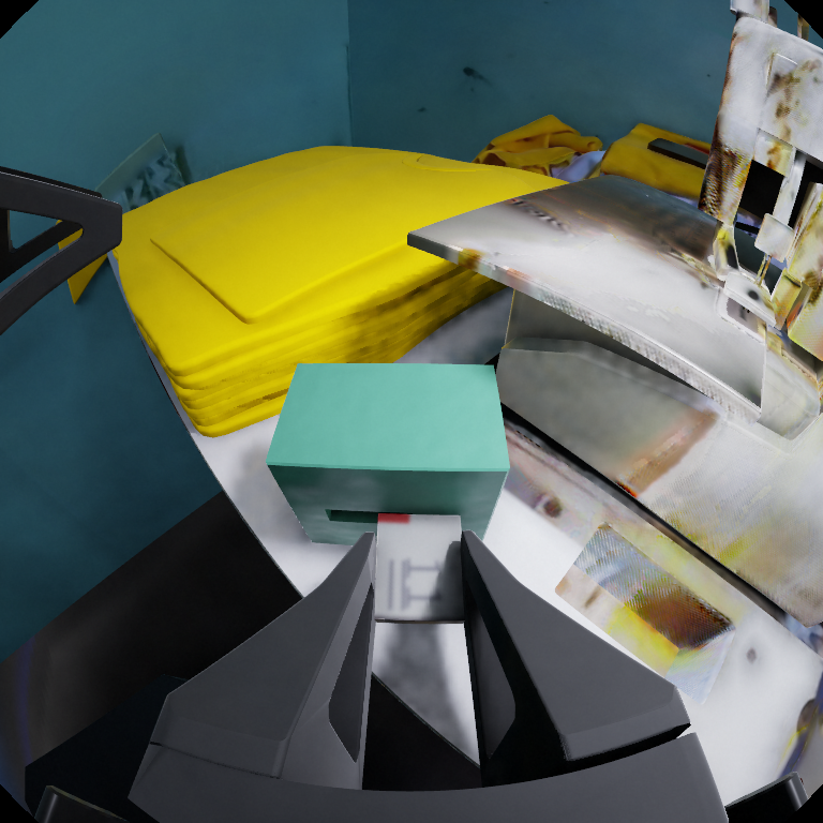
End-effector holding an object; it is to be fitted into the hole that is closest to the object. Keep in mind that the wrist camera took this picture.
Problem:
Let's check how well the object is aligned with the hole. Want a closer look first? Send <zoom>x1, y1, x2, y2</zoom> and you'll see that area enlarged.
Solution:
<zoom>280, 420, 580, 720</zoom>
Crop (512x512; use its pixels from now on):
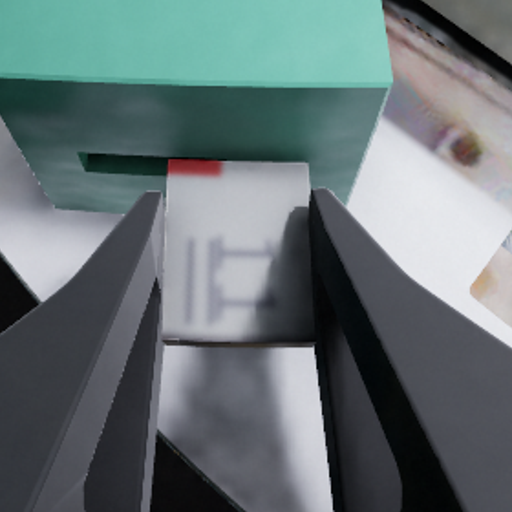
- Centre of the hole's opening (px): (153, 166)
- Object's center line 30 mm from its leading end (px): (233, 328)
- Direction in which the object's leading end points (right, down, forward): [0.03, -0.78, 0.62]
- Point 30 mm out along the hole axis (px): (138, 321)
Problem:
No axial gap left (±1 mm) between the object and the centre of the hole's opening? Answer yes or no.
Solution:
Yes
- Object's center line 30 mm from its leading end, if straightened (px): (233, 327)
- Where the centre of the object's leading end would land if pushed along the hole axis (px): (237, 165)
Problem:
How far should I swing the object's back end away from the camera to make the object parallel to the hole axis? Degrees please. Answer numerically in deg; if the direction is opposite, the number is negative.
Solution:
-3
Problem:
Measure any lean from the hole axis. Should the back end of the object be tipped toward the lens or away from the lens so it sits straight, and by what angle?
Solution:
Toward the lens, 3°
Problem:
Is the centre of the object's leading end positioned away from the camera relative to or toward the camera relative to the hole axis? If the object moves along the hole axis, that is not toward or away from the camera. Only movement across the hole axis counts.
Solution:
Toward
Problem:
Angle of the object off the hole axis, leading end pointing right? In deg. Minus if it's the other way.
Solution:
0
